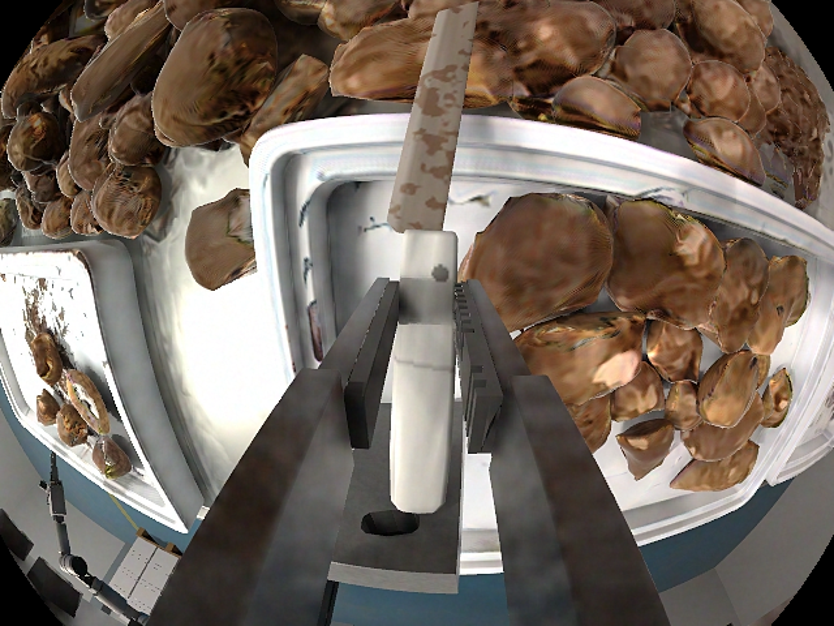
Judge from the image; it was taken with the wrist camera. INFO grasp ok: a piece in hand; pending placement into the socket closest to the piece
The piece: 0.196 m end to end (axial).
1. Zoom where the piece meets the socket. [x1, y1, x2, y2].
[320, 350, 550, 580]
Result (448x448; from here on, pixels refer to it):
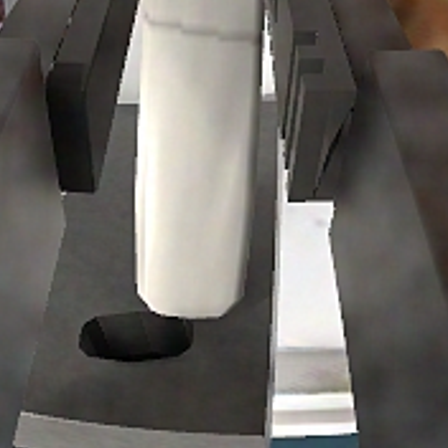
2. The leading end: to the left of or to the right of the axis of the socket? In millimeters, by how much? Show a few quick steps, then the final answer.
Leading end at (189,311), socket at (135,336)
Gap along the axis ≈ 8.6 mm
Pushed straight in, it lands at (194,334)
Its miss has a component of 56.7 px right
Scale that way ≈ 5.02 px/mm
Offset = 56.7 / 5.02 = 11.3 mm
Final answer: 11.3 mm right
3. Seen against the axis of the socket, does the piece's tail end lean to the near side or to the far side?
far side
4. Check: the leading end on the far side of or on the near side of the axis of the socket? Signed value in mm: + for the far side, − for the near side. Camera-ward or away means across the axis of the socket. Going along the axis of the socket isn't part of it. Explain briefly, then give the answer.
Leading end at (189,311), socket at (135,336)
Gap along the axis ≈ 8.6 mm
Pushed straight in, it lands at (194,334)
Its miss has a component of 12.7 px to the near side
Scale that way ≈ 3.94 px/mm
Offset = 12.7 / 3.94 = 3.2 mm
Final answer: -3.2
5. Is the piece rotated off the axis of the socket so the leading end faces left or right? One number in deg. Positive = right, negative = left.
-13
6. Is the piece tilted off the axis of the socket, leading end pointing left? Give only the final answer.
yes
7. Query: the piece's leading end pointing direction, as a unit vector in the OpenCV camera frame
[-0.05, 0.99, 0.10]
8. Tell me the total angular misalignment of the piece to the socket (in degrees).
18
